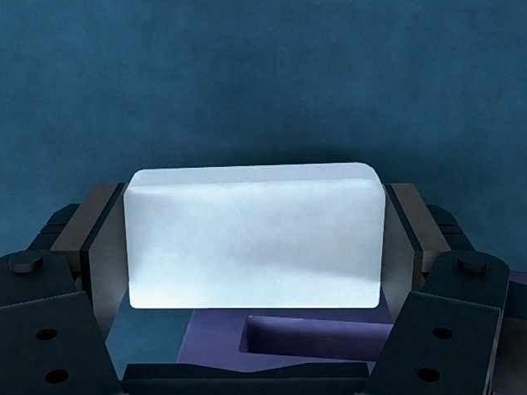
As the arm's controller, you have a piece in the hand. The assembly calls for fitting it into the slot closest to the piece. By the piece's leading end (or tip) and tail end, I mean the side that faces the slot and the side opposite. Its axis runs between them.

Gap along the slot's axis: 9.3 mm
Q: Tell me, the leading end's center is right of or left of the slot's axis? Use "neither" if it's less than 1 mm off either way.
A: Left
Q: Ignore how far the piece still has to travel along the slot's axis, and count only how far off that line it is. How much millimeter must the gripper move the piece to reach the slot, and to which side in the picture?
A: 25.1 mm to the right
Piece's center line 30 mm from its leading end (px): x=255, y=175
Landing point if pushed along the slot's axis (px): x=256, y=326
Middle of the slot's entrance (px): x=362, y=341
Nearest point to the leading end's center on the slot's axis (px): x=364, y=310
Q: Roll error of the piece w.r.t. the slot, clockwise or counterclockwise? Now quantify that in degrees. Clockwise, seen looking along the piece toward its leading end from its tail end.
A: Counterclockwise, 7 degrees
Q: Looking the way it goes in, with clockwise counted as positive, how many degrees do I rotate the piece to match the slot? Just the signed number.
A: +7
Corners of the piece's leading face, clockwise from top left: x=139, y=283, x=371, y=283, x=379, y=309, x=129, y=309
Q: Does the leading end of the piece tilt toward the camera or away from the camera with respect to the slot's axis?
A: Toward
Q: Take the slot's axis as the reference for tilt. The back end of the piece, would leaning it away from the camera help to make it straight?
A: No
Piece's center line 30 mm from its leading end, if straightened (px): x=252, y=184
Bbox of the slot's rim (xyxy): [237, 315, 491, 369]
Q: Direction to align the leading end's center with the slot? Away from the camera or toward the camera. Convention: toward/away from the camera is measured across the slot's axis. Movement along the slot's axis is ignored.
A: Toward
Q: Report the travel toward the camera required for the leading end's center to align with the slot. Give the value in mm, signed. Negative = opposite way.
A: 4.3
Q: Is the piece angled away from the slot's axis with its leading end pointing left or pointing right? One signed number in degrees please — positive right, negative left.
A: -1
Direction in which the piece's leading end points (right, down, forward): [-0.02, 0.94, 0.33]
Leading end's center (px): x=255, y=295
